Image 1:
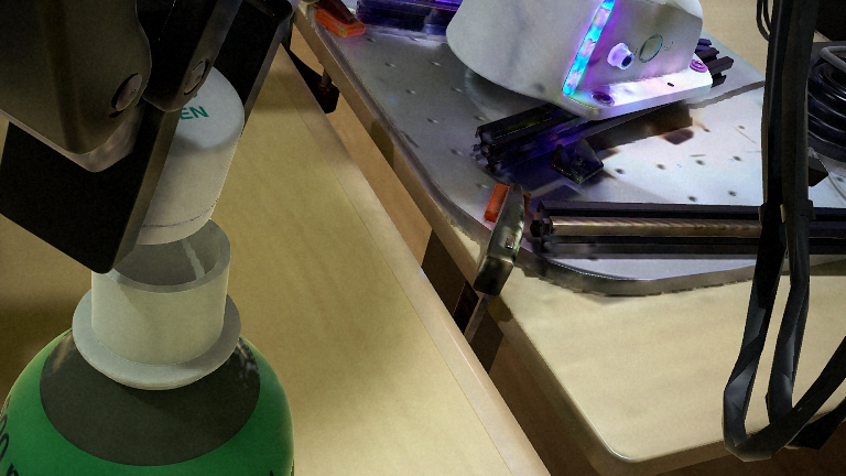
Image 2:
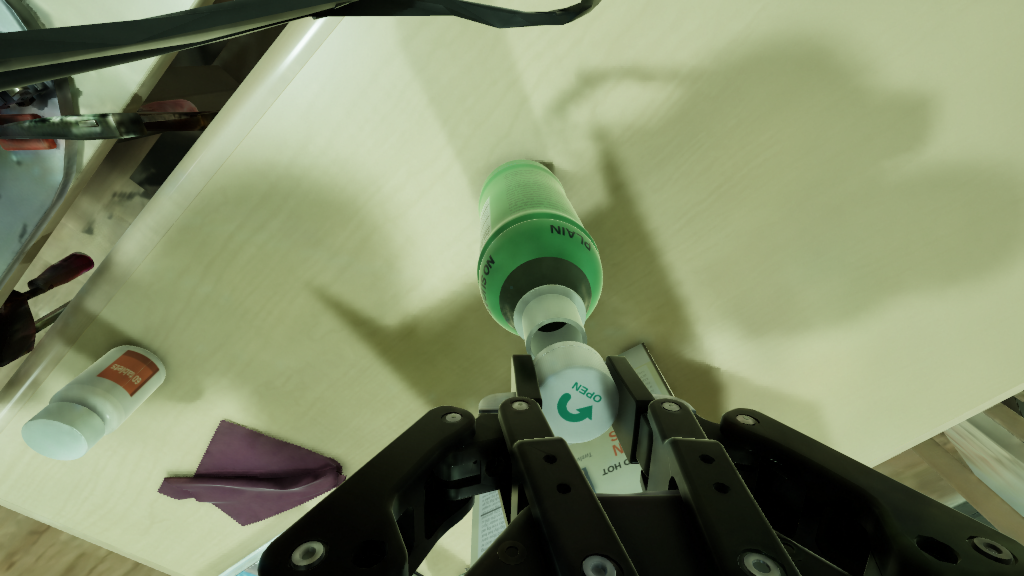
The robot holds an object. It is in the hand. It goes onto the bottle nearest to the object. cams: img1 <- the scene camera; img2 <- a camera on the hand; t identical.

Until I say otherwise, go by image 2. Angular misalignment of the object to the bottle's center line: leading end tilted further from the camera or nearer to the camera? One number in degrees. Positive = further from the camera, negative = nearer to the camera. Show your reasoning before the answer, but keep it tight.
If it were straight, the object would be seen about 41° from end-on
It's seen about 28° from end-on
Its back end leans 41 - 28 = 13° nearer to the camera, so its leading end points further from the camera
Answer: 13
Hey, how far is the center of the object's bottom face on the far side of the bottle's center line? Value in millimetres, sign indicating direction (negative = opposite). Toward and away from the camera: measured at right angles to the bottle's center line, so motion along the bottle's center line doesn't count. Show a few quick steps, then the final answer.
Image 2: leading end at [567, 378], bottle at [556, 343]
Image 1: leading end at [129, 180], bottle at [163, 246]
Let g be the gap along the axis, d the offset away from image 2's camera, and s the offset to the right in image 2
s ≈ 0.7 mm
In image 2 it looks 13.6 mm out along the axis: 0.59 g + 0.81 d = 13.6
In image 1 it looks -6.3 mm across the axis (right is positive): -0.98 d - 0.22 s = -6.3
Solving: g = 14.4 mm, d = 6.3 mm
Answer: 6.3
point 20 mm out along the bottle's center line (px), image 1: [167, 159]
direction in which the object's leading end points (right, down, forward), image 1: [-0.42, 0.67, 0.61]
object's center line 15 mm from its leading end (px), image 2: [574, 397]
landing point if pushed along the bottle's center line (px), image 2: [561, 355]
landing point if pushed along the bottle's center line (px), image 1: [127, 242]
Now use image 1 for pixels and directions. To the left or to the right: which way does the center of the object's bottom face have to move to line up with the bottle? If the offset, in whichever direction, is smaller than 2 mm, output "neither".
right
